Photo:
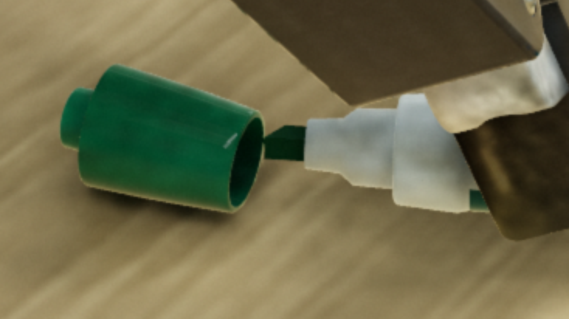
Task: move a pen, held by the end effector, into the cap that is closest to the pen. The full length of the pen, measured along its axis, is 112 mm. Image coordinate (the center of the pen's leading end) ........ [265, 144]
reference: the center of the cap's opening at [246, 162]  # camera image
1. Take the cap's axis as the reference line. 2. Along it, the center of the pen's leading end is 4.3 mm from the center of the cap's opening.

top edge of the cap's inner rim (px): [258, 117]
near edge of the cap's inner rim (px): [233, 159]
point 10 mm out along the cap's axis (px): [309, 178]
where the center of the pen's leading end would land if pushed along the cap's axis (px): [237, 136]
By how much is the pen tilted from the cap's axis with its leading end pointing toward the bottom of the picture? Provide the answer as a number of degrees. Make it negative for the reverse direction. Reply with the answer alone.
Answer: 11
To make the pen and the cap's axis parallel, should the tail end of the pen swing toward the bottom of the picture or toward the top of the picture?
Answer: down
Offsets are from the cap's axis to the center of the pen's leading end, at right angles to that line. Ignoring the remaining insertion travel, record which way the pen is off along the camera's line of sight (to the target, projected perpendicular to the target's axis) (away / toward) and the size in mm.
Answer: Toward, 7.9 mm
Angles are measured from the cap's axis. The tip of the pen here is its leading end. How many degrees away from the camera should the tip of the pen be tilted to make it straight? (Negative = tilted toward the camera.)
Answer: 10°
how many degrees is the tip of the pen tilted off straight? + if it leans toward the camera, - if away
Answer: +10°
